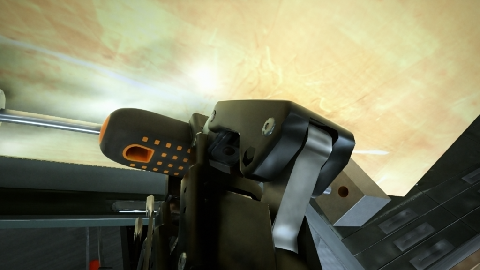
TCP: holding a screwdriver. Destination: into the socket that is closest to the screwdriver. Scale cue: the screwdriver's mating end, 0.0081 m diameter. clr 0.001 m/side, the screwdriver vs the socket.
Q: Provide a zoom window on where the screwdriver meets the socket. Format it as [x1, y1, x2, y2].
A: [290, 150, 390, 250]
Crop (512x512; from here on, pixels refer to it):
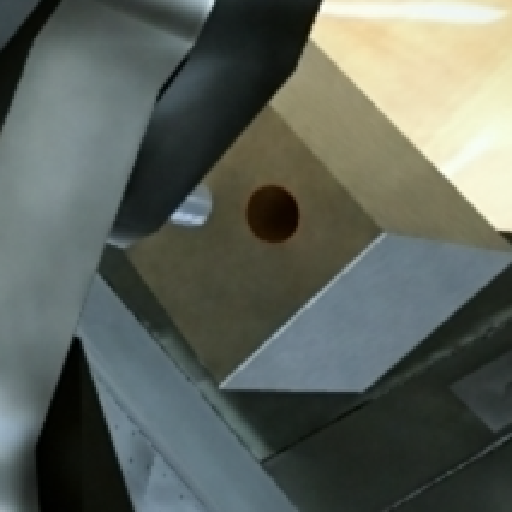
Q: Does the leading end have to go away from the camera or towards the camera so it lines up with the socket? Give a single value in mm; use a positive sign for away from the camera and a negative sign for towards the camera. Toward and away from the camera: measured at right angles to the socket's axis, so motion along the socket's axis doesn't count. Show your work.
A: Leading end at (194, 203), socket at (272, 214)
Gap along the axis ≈ 20.7 mm
Pushed straight in, it lands at (261, 214)
Its miss has a component of 11.0 px away from the camera
Scale that way ≈ 5.25 px/mm
Offset = 11.0 / 5.25 = 2.1 mm
=> -2.1
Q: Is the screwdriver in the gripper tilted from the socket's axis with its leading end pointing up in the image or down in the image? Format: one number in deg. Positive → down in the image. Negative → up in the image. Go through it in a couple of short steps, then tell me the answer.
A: Leading end at (194, 203)
10 mm back along its center line: (154, 193)
If it were straight, that would be at (159, 198)
The difference has a component of 4.3 px up in the image
At about 6.13 px/mm, that's 4.3 / 6.13 = 0.7 mm
Its rear end leans asin(0.7 / 10) = 4° that way, so its leading end points down in the image
=> 4
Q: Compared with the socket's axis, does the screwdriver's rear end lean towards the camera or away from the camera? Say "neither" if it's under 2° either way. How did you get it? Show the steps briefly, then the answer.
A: If it were straight, the screwdriver would be seen about 33° from end-on
It's seen about 40° from end-on
Its rear end leans 40 - 33 = 7° away from the camera, so its leading end points towards the camera
=> away
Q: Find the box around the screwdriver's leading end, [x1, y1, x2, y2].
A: [175, 180, 214, 227]
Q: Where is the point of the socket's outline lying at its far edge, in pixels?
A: (246, 210)
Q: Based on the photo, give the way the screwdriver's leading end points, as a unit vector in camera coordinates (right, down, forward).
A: [0.82, 0.28, 0.49]
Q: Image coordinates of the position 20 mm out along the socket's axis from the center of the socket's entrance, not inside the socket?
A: (207, 203)
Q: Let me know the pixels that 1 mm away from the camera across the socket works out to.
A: 5.3
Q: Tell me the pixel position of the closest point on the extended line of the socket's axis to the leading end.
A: (205, 203)
